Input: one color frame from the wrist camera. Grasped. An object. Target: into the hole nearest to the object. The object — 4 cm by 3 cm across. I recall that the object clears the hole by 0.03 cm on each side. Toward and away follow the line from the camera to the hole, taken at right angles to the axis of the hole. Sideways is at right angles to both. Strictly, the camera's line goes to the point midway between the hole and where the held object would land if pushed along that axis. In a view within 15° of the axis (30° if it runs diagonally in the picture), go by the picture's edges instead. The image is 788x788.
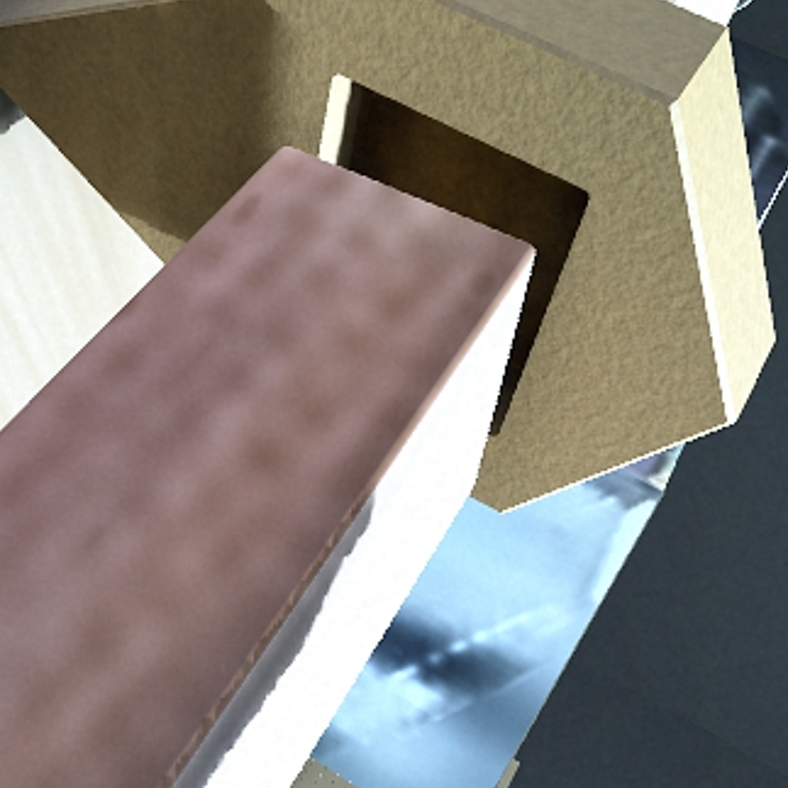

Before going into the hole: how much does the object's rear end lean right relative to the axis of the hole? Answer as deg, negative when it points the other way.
+0.9
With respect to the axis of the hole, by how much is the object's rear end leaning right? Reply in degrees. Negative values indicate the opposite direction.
+0.9
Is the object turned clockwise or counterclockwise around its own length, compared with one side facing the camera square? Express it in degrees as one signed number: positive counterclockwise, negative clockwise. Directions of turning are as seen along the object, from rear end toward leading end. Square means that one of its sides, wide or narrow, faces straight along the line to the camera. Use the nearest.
+19.9
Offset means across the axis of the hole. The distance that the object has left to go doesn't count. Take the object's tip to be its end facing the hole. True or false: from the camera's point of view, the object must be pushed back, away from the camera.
False
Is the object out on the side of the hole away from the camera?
Yes
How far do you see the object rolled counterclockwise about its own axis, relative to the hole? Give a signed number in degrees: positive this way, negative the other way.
+4.0
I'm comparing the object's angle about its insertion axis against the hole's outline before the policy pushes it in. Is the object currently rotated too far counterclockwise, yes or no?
Yes.
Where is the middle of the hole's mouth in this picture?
(421,269)
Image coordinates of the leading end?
(387,324)
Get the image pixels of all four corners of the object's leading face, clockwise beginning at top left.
(285,138), (540,241), (475,485), (267,389)
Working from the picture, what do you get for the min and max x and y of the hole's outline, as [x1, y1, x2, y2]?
[288, 71, 592, 438]
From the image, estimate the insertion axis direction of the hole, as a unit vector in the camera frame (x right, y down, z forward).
[0.49, -0.61, 0.62]
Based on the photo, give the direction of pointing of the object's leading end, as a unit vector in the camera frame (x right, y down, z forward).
[0.47, -0.62, 0.63]
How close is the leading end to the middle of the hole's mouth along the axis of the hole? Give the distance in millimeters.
5.9 mm
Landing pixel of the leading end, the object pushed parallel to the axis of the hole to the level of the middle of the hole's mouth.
(410,295)
